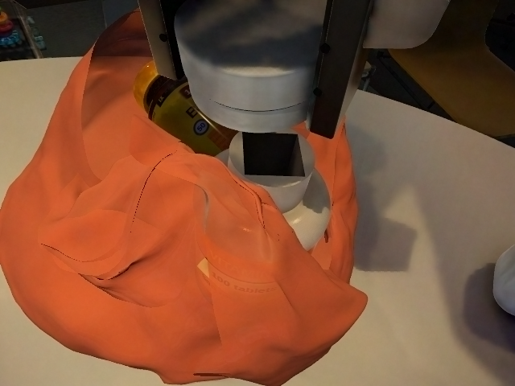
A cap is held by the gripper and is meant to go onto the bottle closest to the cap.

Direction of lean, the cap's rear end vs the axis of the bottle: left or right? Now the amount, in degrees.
left, 6.4°
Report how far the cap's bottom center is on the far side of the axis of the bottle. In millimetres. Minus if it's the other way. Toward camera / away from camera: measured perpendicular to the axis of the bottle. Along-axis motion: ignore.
-6.4
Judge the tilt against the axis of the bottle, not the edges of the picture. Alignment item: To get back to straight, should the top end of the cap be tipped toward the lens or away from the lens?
The top end should be tipped 7.5° away from the lens.
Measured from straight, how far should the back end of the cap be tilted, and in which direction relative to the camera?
7.5°, away from the camera
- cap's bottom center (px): [259, 79]
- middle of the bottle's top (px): [272, 153]
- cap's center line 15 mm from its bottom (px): [259, 30]
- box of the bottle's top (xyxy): [228, 123, 314, 187]
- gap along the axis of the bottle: 33.9 mm
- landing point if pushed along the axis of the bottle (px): [246, 161]
